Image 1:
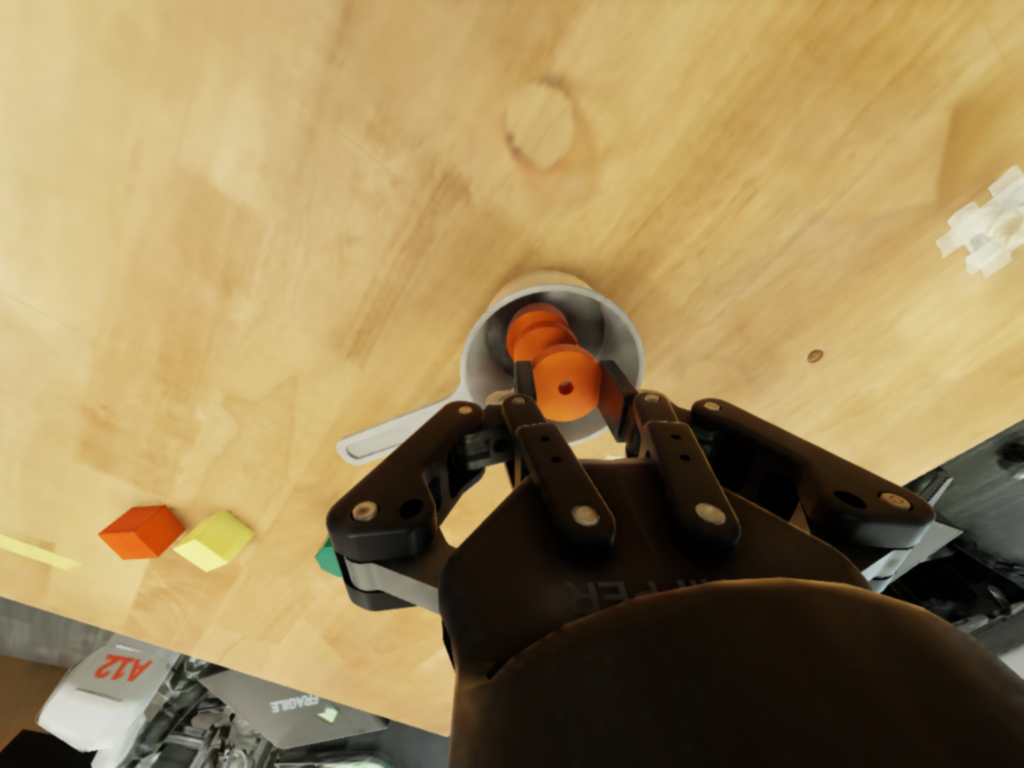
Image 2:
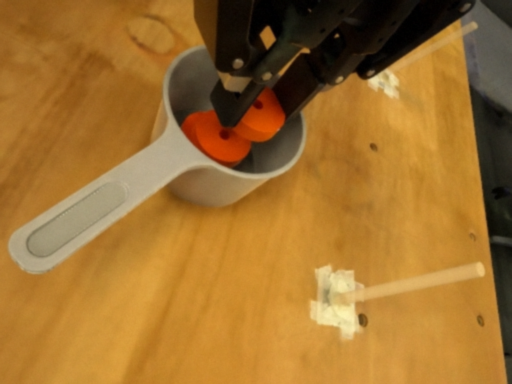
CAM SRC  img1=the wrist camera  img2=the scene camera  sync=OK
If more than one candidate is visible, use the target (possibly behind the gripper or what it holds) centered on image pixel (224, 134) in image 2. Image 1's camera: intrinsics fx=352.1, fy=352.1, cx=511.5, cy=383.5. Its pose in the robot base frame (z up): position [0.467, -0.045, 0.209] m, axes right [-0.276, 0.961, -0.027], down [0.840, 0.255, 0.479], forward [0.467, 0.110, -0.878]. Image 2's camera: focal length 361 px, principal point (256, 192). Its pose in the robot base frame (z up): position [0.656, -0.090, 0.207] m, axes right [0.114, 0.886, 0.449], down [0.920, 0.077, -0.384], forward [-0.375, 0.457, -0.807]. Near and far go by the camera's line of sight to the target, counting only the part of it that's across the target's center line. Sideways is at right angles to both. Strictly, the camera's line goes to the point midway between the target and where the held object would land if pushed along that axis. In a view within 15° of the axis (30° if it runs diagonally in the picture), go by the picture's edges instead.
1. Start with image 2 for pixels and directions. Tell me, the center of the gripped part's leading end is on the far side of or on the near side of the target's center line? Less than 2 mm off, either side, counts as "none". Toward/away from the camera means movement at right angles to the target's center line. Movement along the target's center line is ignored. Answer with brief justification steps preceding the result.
Image 2: leading end at (249, 115), target at (224, 134)
Image 1: leading end at (562, 379), target at (547, 358)
Let g be the gap along the axis, d the offset away from image 2's camera, and s the offset to the right in image 2
s ≈ 4.4 mm
In image 2 it looks 17.3 mm out along the axis: 0.64 g + 0.77 d - 0.01 s = 17.3
In image 1 it looks 10.8 mm out along the axis: 0.42 g - 0.43 d + 0.8 s = 10.8
Solving: g = 21.8 mm, d = 4.4 mm
Answer: far side
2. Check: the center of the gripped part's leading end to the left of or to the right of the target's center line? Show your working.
Leading end at (249, 115), target at (224, 134)
Gap along the axis ≈ 22.0 mm
Pushed straight on, it lands at (233, 134)
Its miss has a component of 7.2 px right
Scale that way ≈ 1.65 px/mm
Offset = 7.2 / 1.65 = 4.4 mm
Answer: right
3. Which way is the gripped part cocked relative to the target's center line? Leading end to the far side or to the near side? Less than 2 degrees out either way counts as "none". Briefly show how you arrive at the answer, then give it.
If it were straight, the gripped part would be seen about 44° from end-on
It's seen about 49° from end-on
Its back end leans 49 - 44 = 5° to the far side, so its leading end points to the near side
Answer: near side
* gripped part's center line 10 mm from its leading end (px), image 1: (565, 388)
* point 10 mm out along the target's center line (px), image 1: (548, 366)
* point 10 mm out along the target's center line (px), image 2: (231, 126)
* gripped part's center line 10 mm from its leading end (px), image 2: (257, 104)
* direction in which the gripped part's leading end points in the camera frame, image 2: [-0.47, 0.44, 0.76]
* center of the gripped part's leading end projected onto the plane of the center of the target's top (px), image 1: (558, 360)
